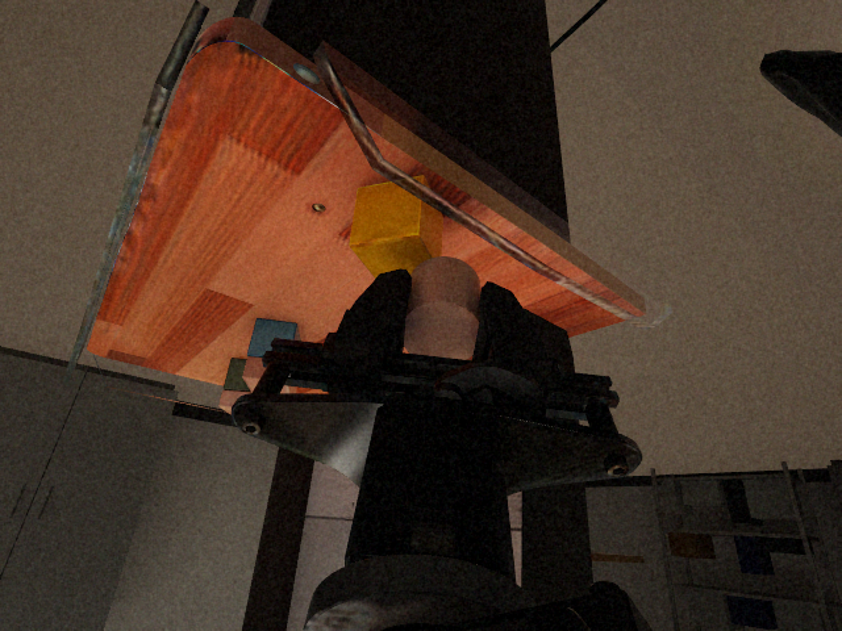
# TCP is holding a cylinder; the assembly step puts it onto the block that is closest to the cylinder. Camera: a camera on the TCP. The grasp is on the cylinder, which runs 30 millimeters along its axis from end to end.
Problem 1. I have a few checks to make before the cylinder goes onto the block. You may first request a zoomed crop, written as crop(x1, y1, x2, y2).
crop(260, 160, 550, 450)
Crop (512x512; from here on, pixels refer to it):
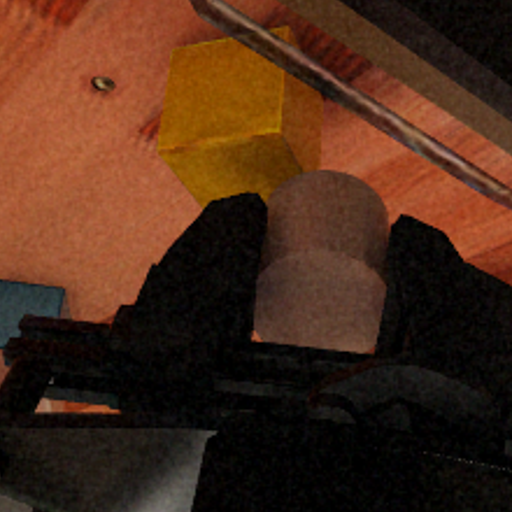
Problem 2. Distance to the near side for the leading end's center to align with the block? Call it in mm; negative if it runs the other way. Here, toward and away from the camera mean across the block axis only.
2.9
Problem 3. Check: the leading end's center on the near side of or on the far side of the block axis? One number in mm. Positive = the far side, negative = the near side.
2.9
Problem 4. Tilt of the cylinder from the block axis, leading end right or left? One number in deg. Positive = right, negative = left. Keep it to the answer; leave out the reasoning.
2.1
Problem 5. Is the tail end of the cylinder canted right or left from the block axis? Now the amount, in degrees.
2.1° left
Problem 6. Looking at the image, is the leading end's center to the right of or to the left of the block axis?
right
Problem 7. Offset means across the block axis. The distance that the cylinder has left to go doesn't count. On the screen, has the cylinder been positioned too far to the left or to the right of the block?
It has been positioned too far to the right.
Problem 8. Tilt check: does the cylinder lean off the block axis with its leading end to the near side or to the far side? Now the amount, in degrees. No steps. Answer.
26.9° to the far side
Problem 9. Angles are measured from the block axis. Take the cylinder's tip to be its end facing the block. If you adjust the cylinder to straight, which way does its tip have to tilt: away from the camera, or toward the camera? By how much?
Toward the camera, 26.9 degrees
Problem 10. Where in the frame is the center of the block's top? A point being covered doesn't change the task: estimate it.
[240, 178]
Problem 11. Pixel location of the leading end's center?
[324, 225]
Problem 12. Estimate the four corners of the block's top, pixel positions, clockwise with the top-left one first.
[153, 152], [281, 132], [319, 202], [206, 215]
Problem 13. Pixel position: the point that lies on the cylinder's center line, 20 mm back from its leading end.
[321, 279]
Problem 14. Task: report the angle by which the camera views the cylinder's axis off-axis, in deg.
33.4
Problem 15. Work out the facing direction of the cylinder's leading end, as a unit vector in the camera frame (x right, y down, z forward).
[0.08, -0.60, 0.80]
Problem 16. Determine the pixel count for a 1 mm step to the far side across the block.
2.4
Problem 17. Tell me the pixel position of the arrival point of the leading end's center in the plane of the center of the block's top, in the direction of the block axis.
[326, 192]
